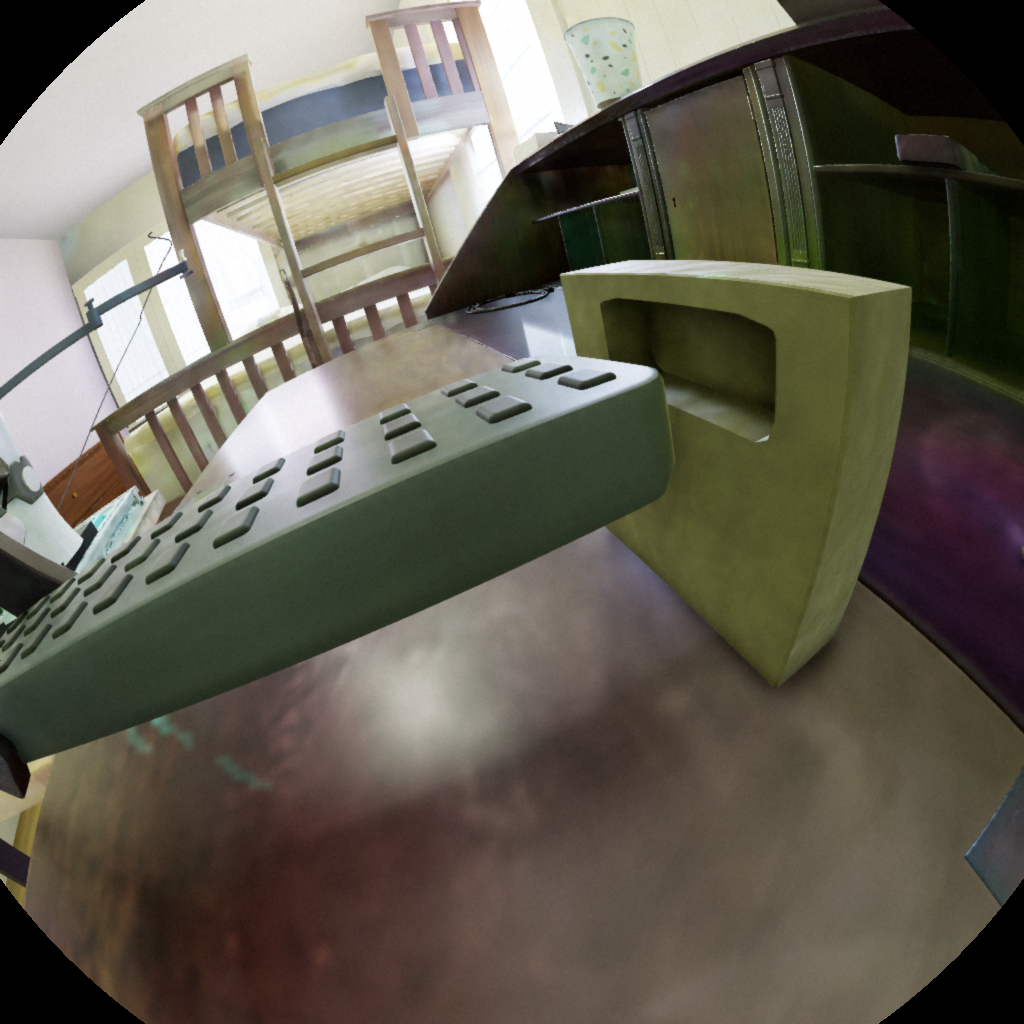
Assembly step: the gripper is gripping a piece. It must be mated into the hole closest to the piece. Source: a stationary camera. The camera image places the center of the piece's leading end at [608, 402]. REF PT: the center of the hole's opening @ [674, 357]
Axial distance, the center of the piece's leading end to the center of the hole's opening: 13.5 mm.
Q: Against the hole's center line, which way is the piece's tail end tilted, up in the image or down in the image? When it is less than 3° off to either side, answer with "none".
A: none

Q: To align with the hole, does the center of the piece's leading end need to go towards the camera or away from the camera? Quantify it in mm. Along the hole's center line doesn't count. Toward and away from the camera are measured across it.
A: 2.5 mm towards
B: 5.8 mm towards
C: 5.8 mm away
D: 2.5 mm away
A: B

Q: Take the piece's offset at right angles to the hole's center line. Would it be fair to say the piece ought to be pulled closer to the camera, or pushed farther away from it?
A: pulled

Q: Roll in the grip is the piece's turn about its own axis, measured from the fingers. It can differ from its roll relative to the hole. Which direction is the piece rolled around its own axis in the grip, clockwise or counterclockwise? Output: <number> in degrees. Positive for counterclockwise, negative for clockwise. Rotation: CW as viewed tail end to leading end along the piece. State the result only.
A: 7

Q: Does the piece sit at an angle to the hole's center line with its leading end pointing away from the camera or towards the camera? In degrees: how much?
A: 0°

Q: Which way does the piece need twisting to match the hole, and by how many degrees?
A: Clockwise, 6°

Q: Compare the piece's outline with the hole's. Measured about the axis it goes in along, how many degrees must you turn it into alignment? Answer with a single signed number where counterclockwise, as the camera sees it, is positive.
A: -6 degrees

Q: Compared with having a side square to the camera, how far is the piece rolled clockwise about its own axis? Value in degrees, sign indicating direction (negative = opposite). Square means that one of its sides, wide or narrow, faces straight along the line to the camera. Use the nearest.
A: 19
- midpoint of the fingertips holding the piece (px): [55, 682]
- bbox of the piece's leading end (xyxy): [554, 352, 681, 471]
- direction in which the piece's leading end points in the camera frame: [0.90, -0.40, 0.18]
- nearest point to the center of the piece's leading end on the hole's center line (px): [615, 376]
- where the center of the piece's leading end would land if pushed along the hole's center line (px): [664, 382]
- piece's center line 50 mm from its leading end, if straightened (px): [342, 509]
